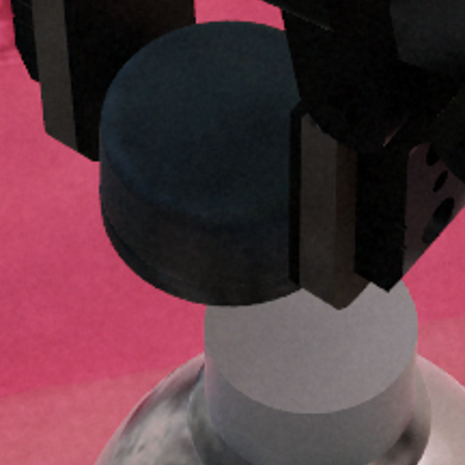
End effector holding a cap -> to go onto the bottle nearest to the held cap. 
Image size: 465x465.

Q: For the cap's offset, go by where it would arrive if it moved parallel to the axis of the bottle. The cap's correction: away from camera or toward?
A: Toward the camera.

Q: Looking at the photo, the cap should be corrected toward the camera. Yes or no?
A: Yes

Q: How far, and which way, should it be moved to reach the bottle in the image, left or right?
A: 9.8 mm right

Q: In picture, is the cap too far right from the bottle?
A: No

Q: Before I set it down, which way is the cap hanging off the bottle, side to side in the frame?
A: Left
